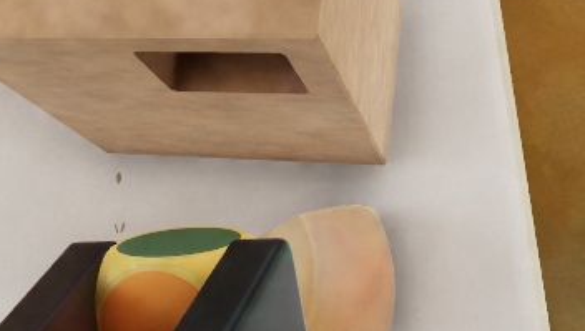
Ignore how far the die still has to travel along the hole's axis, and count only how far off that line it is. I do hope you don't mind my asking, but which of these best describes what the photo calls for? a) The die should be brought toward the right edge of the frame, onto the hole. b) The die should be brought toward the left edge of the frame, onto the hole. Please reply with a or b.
a

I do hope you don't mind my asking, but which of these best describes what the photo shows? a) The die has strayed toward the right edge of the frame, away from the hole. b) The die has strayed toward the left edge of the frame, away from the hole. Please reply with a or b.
b

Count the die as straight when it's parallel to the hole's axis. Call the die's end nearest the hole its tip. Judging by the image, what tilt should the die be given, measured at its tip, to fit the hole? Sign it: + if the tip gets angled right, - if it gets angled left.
12°

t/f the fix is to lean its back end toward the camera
true

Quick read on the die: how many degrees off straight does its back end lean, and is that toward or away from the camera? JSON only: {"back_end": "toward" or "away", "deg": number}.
{"back_end": "away", "deg": 20}

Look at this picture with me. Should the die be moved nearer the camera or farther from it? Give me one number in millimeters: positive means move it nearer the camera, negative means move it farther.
-4 mm
